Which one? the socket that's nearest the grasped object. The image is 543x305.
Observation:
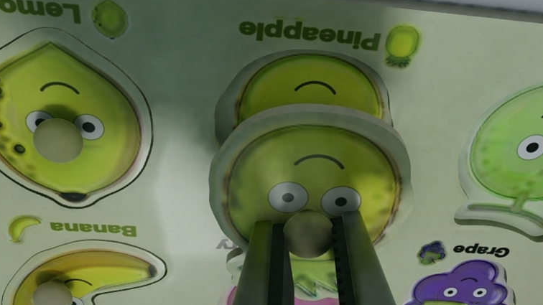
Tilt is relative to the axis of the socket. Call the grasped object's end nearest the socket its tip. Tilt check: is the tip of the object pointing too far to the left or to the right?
right
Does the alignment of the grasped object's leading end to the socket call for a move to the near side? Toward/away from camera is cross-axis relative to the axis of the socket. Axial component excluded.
no
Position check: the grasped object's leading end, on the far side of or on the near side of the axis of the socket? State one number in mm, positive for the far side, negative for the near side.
-2.3
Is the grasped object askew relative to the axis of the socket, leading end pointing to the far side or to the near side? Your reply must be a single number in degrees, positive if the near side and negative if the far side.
+1
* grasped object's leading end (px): (309, 211)
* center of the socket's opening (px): (301, 152)
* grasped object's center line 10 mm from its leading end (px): (310, 238)
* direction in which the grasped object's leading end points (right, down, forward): [-0.01, -0.68, 0.73]
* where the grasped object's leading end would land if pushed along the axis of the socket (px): (300, 145)
